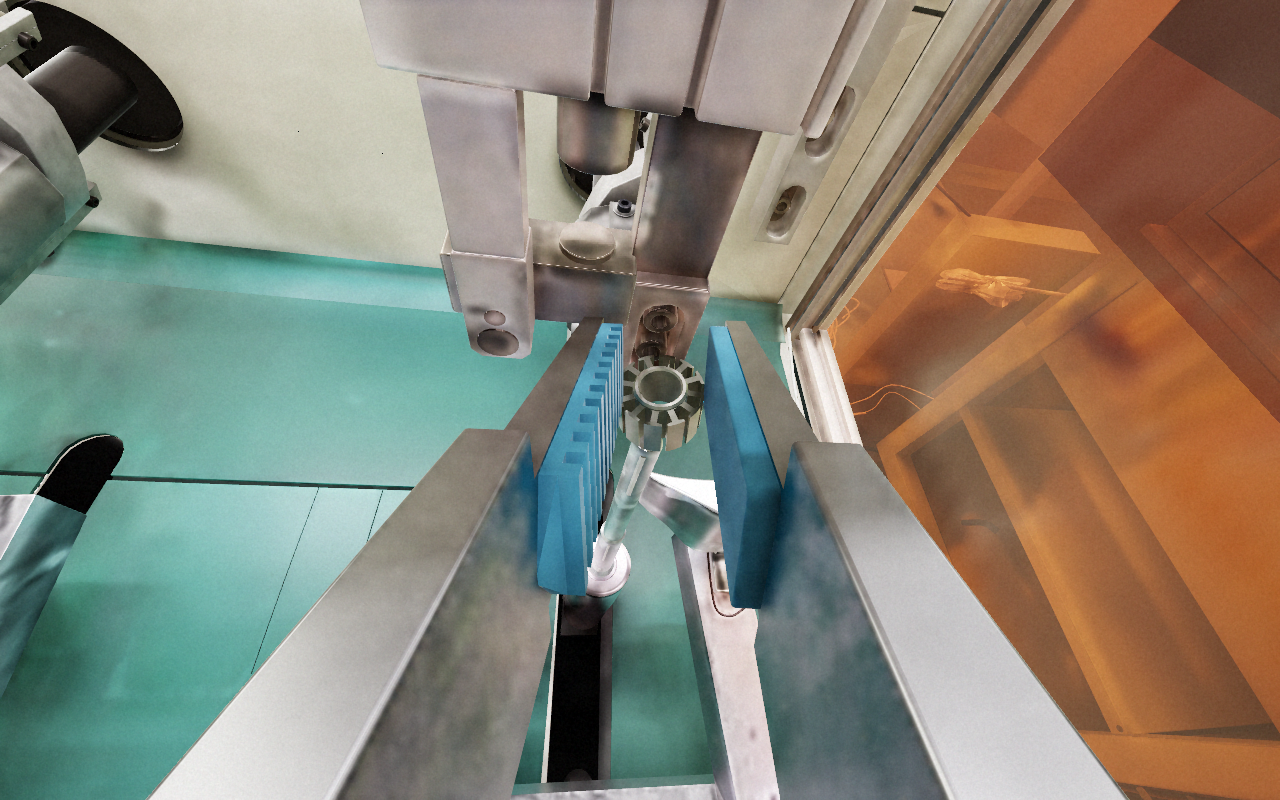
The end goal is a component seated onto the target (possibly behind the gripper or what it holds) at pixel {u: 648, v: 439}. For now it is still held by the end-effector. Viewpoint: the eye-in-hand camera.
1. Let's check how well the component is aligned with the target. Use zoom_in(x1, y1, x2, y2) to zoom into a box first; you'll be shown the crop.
zoom_in(610, 350, 730, 470)
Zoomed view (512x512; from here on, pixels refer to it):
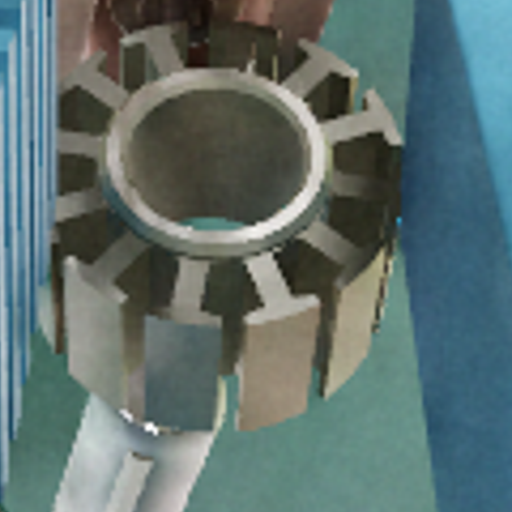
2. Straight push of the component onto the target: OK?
No. Tilt the component's top 10° right, pivoting on its bottom. Then guide it straight on.
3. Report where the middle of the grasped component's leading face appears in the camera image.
(208, 288)
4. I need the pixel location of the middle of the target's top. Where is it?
(165, 382)
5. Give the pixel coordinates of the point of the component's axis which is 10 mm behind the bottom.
(215, 171)
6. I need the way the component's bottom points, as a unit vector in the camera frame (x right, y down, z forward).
[0.00, 0.57, 0.82]
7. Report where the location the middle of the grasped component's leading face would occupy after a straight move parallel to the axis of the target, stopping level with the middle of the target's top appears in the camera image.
(170, 387)
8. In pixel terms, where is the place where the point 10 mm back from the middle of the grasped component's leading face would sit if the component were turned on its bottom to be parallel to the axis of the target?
(251, 179)
